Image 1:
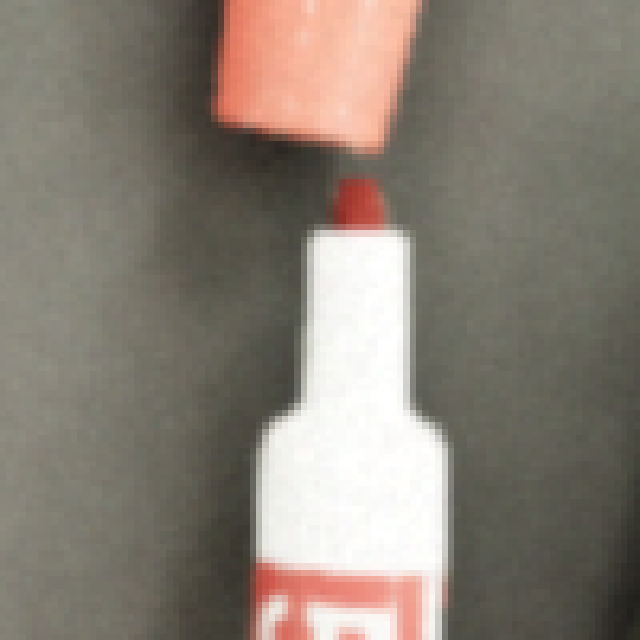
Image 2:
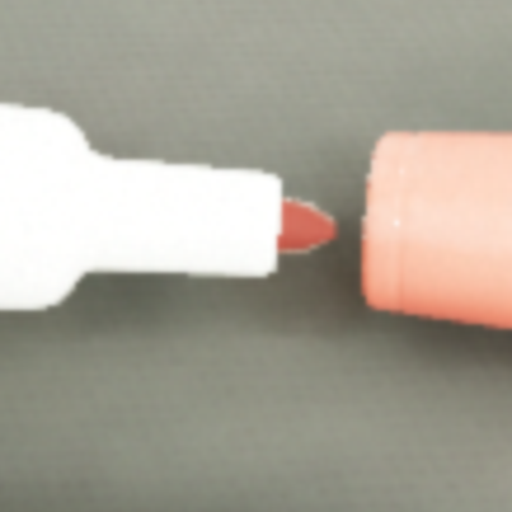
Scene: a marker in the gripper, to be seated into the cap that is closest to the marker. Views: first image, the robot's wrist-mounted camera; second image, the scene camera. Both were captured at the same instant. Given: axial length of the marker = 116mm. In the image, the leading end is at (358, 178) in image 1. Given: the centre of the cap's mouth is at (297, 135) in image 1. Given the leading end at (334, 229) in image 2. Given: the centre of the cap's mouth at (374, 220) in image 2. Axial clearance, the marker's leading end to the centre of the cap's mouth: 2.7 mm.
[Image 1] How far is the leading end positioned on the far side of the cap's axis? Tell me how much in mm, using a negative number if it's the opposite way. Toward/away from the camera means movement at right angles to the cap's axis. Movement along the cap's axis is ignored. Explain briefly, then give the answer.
Image 1: leading end at (358, 178), cap at (297, 135)
Image 2: leading end at (334, 229), cap at (374, 220)
Let g be the gap along the axis, d the offset away from image 1's camera, and s the offset to the right in image 1
s ≈ 6.1 mm
In image 1 it looks 2.7 mm out along the axis: 1.0 g + 0.02 d = 2.7
In image 2 it looks 1.1 mm across the axis (down is positive): 0.81 d + 0.58 s = 1.1
Solving: g = 2.8 mm, d = -3.0 mm
Final answer: -3.0
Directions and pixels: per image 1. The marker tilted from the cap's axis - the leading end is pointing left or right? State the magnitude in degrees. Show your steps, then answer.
Leading end at (358, 178)
30 mm back along its center line: (352, 505)
If it were straight, that would be at (294, 492)
The difference has a component of 58.1 px right
At about 10.8 px/mm, that's 58.1 / 10.8 = 5.4 mm
Its back end leans asin(5.4 / 30) = 10° that way, so its leading end points left
Final answer: left, 10 deg
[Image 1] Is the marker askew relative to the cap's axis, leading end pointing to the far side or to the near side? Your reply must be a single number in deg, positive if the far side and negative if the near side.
7
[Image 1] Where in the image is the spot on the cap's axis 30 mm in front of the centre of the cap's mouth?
(238, 444)
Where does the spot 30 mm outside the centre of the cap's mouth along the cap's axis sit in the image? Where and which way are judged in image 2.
(44, 194)
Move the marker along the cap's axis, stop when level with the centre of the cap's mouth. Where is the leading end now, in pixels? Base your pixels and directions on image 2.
(365, 231)
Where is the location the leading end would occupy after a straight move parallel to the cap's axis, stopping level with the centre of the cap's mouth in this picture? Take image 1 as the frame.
(364, 149)
